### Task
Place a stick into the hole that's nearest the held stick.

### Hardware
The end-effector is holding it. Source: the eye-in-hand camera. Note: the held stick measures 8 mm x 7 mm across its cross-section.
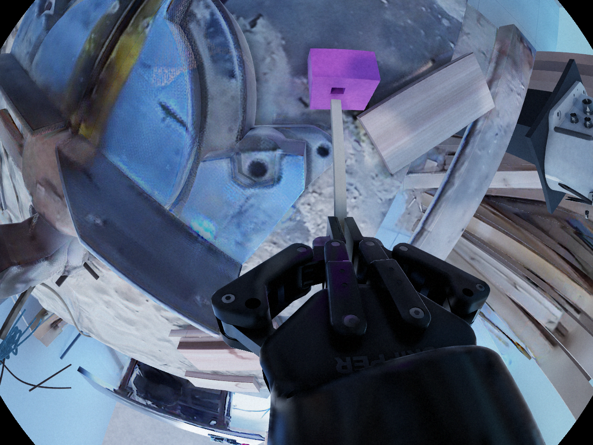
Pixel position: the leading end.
[335, 101]

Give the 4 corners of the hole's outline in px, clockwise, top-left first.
[331, 87], [345, 87], [343, 94], [330, 93]

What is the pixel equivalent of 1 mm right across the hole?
1.2

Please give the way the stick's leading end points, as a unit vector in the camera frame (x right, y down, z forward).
[0.01, -0.99, 0.11]

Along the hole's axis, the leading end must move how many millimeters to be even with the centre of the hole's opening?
7 mm

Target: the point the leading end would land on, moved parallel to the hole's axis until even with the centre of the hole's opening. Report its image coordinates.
[334, 94]

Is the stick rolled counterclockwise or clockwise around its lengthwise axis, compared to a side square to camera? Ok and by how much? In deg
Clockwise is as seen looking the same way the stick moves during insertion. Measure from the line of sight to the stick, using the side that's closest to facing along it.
Unclear from this view: probably between 33.0 degrees clockwise and 15.0 degrees counterclockwise. I'd look again from closer, or from another side.

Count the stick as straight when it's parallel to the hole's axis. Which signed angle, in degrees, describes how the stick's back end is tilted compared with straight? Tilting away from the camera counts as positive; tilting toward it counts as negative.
-6.7°

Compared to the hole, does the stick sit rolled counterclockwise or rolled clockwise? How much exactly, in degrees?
Can't tell exactly from this view: probably between 29.0 degrees clockwise and 19.0 degrees counterclockwise. A closer look or another angle would help.

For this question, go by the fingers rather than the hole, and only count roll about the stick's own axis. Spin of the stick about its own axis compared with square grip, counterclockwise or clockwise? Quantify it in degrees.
Hard to tell from this view: somewhere between 18.0 degrees clockwise and 30.0 degrees counterclockwise. A closer look or another angle would help.

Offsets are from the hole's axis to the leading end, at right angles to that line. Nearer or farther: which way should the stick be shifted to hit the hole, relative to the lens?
Nearer

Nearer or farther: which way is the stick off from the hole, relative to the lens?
Farther
